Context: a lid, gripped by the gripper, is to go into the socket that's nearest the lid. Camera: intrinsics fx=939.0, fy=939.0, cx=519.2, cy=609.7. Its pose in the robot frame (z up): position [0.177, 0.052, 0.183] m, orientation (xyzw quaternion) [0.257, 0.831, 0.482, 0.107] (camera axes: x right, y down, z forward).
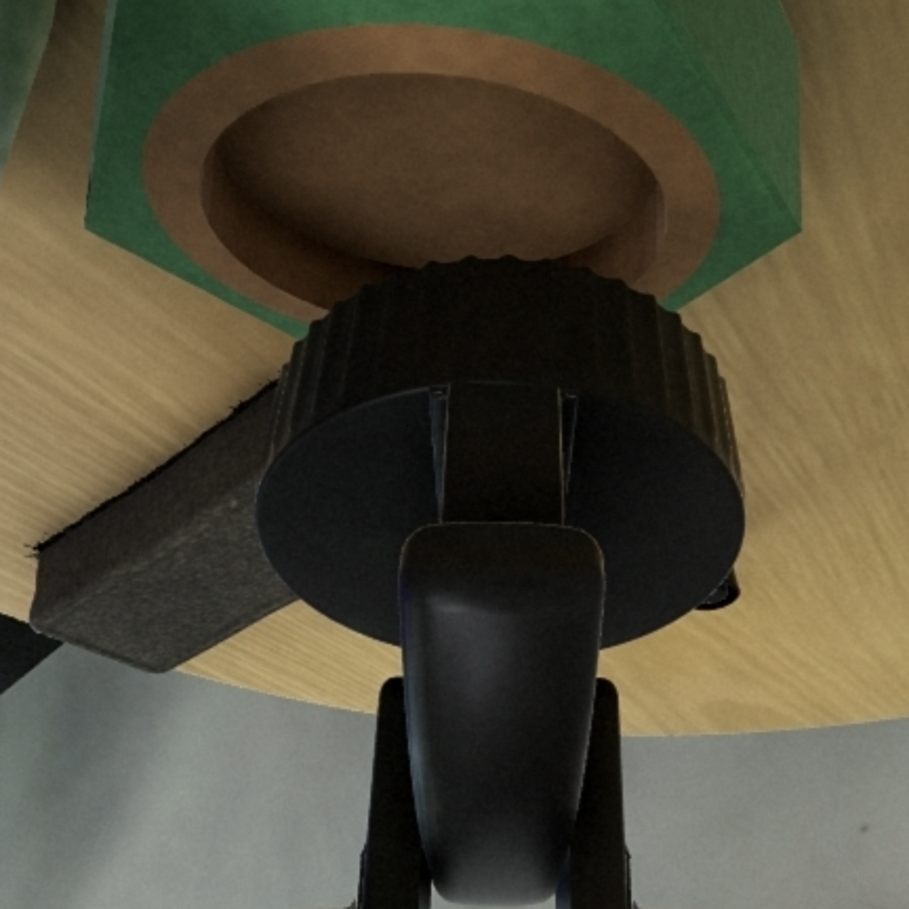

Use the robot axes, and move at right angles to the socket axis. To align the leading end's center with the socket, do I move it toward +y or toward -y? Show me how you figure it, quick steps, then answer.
Move to the right ≈ -10.9 mm, along [-0.81, 0.59, 0.07]
Move further from the camera ≈ -2.4 mm, along [0.52, 0.76, -0.39]
y: -10.9 × 0.59 + -2.4 × 0.76 = -8.3 mm
Answer: -y
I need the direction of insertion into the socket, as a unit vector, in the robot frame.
[-0.28, -0.28, -0.92]
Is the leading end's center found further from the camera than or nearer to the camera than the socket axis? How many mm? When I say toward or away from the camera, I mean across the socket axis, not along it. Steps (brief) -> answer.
Leading end at (502, 438), socket at (438, 233)
Gap along the axis ≈ 31.6 mm
Pushed straight in, it lands at (507, 245)
Its miss has a component of 8.1 px further from the camera
Scale that way ≈ 3.39 px/mm
Offset = 8.1 / 3.39 = 2.4 mm
Answer: 2.4 mm further
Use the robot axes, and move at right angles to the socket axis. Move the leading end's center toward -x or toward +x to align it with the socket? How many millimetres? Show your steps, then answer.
Move to the right ≈ -10.9 mm, along [-0.81, 0.59, 0.07]
Move further from the camera ≈ -2.4 mm, along [0.52, 0.76, -0.39]
x: -10.9 × -0.81 + -2.4 × 0.52 = 7.6 mm
Answer: 7.6 mm +x
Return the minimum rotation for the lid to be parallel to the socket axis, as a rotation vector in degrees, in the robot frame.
[-18, 13, 2]
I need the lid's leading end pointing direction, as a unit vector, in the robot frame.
[-0.07, 0.03, -1.00]
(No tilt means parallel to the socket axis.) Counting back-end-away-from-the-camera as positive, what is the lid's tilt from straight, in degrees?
-22 degrees
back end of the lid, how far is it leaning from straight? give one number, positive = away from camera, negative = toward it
-22°
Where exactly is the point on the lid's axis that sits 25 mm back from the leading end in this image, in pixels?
(500, 576)
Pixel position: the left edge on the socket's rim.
(206, 220)
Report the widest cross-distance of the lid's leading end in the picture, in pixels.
453
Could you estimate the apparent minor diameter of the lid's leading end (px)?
306
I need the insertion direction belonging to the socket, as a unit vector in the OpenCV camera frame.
[0.02, -0.99, 0.14]
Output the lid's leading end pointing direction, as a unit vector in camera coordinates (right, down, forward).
[0.00, -0.86, 0.50]
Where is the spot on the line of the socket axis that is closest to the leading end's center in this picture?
(431, 430)
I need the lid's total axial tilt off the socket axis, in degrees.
22
